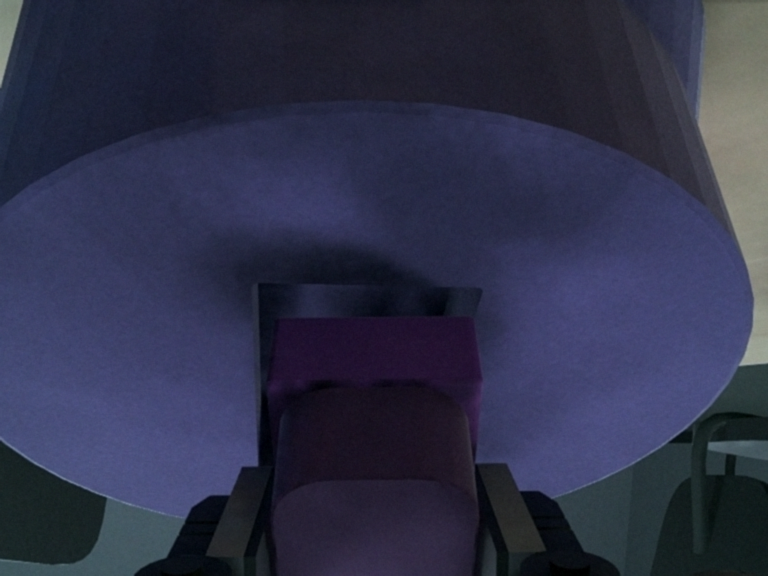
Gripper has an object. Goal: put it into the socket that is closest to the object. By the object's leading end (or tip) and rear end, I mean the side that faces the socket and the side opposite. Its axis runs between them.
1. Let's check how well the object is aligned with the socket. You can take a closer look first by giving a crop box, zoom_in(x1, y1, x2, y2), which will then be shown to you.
zoom_in(80, 106, 550, 576)
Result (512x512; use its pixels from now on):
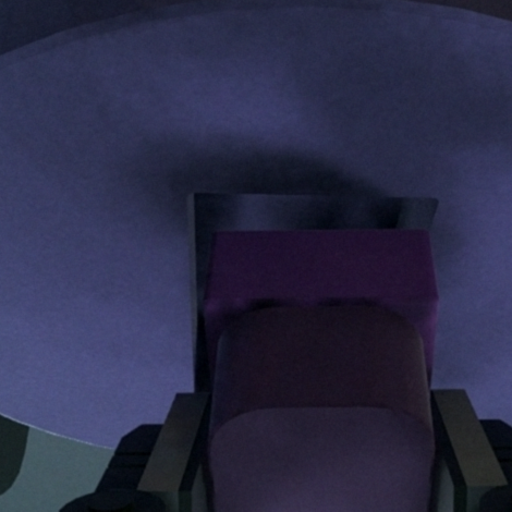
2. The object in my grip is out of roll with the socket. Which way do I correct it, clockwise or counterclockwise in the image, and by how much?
Clockwise, by 5°.
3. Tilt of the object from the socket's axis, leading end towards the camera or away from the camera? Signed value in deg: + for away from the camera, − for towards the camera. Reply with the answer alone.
17
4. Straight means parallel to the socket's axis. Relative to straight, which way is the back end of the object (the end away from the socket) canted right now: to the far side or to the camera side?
Camera side
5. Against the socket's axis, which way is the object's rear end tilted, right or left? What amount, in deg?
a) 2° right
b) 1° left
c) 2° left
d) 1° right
c
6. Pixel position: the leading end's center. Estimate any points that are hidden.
(320, 375)
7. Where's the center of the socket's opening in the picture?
(297, 311)
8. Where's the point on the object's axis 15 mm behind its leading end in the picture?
(321, 450)
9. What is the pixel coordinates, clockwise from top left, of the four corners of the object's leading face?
(210, 227), (430, 226), (407, 492), (233, 493)
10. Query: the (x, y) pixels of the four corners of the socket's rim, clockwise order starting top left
(186, 192), (440, 198), (376, 396), (192, 396)
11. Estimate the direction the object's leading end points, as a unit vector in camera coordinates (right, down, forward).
[-0.01, -0.61, 0.79]
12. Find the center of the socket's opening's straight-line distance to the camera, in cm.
17.1 cm
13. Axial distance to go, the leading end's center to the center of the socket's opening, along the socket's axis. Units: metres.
0.012 m
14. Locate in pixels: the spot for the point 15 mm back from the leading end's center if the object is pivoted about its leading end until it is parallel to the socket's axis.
(324, 464)
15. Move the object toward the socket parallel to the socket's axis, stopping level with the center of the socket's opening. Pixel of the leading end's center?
(317, 311)
